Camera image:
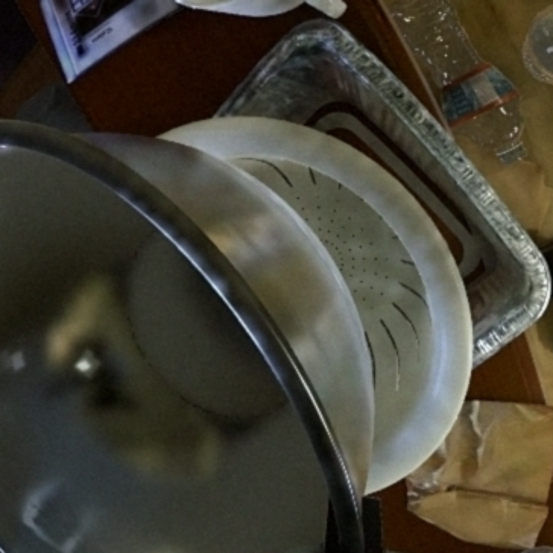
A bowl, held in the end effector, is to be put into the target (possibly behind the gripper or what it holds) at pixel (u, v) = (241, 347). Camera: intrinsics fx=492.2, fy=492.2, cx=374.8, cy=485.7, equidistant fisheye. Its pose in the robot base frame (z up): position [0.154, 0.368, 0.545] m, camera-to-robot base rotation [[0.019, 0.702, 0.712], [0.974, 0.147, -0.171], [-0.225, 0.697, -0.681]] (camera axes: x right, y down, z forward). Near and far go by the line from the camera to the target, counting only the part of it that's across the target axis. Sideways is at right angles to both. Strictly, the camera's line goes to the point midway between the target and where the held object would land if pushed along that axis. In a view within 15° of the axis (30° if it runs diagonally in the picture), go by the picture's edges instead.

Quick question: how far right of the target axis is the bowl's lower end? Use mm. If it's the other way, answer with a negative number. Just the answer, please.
-22.3

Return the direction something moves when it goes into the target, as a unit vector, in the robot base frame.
[0.00, 0.00, -1.00]

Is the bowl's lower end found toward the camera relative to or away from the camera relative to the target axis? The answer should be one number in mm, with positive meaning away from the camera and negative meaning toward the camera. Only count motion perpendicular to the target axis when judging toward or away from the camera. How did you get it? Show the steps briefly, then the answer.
Leading end at (213, 323), target at (241, 347)
Gap along the axis ≈ 8.5 mm
Pushed straight in, it lands at (220, 316)
Its miss has a component of 8.1 px toward the camera
Scale that way ≈ 1.32 px/mm
Offset = 8.1 / 1.32 = 6.1 mm
Answer: -6.1

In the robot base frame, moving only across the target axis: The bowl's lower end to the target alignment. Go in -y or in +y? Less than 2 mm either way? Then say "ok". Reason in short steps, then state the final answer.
Move right ≈ 22.3 mm, along [0.74, 0.67, 0.00]
Move away from the camera ≈ 6.2 mm, along [0.67, -0.74, 0.00]
y: 22.3 × 0.67 + 6.2 × -0.74 = 10.4 mm
Answer: +y

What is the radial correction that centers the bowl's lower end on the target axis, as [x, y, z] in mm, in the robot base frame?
[20.7, 10.3, 0.0]

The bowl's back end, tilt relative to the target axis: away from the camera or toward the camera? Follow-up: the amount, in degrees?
toward, 1°

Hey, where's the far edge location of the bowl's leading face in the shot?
(162, 382)

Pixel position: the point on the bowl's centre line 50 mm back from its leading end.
(162, 364)

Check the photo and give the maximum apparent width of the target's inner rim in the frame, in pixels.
402 px

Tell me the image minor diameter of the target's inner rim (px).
330 px

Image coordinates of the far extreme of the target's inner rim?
(156, 438)

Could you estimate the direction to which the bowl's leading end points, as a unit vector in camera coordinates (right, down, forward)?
[0.26, -0.65, 0.72]

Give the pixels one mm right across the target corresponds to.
1.7

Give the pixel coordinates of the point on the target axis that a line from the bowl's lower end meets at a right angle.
(235, 354)
